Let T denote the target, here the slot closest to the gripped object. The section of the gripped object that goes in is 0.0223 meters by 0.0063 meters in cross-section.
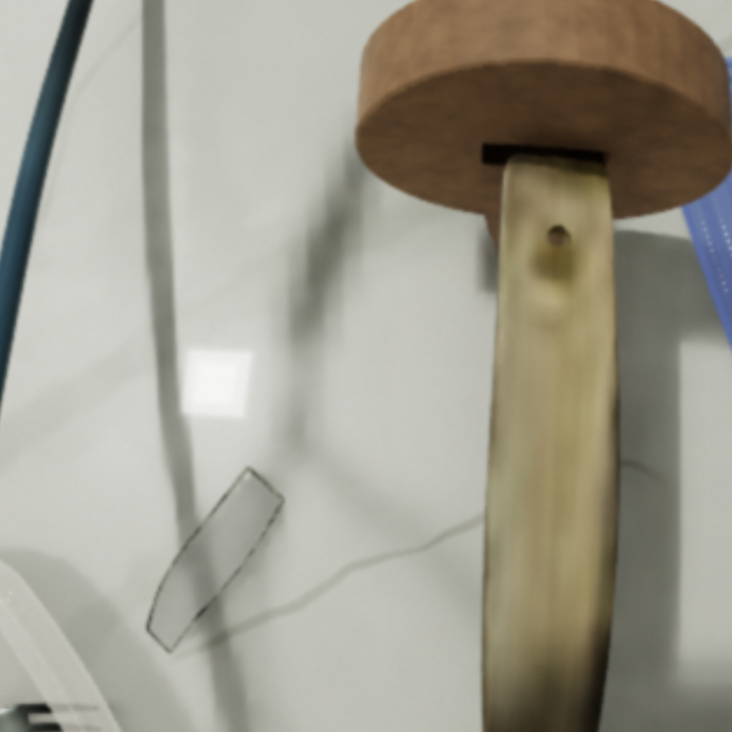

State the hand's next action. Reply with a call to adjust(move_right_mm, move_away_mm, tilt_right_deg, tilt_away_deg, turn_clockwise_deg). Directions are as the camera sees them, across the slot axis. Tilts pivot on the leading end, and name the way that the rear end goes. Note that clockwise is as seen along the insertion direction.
adjust(-2.5, 2.1, 1, 1, -5)
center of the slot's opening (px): [544, 157]
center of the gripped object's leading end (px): [556, 162]
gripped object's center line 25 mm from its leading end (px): [553, 265]
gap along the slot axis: 2.1 mm
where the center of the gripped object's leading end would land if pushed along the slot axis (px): [556, 153]
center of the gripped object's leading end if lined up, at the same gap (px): [544, 165]
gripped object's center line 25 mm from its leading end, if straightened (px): [555, 265]
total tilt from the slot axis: 1°
